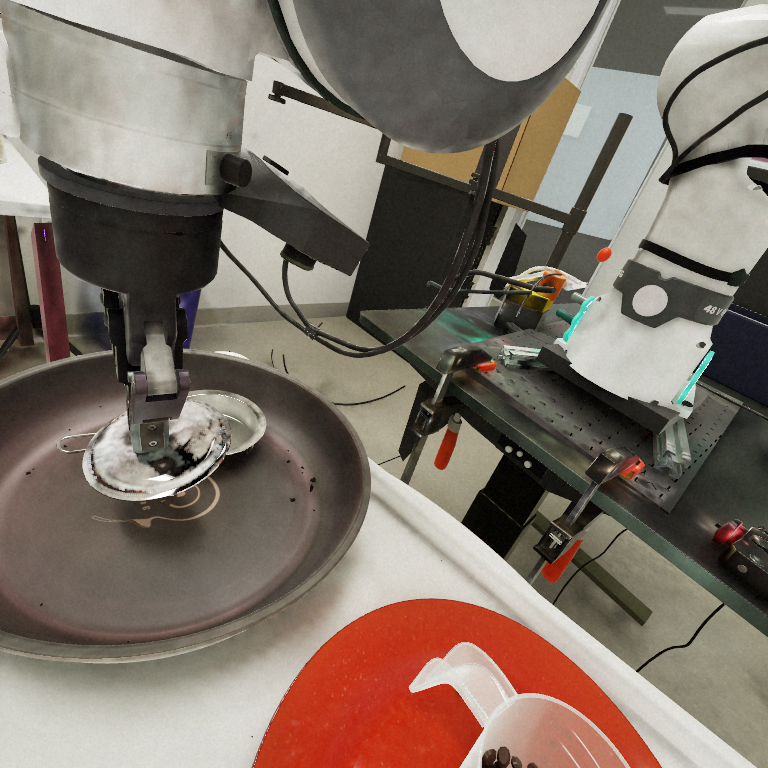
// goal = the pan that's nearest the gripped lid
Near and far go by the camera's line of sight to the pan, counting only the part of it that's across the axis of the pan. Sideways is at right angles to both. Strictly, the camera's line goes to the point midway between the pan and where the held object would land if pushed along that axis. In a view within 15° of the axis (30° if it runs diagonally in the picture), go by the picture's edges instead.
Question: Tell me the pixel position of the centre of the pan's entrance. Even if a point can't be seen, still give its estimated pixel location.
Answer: (181, 445)
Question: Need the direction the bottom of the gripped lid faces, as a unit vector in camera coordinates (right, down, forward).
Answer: [-0.10, 0.76, 0.64]
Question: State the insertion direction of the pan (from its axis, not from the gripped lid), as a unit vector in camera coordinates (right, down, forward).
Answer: [-0.28, 0.83, 0.48]
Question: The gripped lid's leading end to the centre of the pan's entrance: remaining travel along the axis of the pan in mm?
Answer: 13.7 mm
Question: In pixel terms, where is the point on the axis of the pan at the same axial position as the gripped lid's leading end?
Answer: (182, 431)
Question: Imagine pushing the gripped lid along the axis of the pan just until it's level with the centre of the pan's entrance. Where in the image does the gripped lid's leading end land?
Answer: (161, 458)
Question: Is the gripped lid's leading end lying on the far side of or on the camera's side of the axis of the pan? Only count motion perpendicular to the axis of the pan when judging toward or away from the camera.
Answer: Camera's side
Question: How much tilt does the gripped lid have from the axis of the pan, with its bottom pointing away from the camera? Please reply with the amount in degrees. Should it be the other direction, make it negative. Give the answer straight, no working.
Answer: 6
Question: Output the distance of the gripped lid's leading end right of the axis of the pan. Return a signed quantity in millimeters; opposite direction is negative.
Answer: -13.6
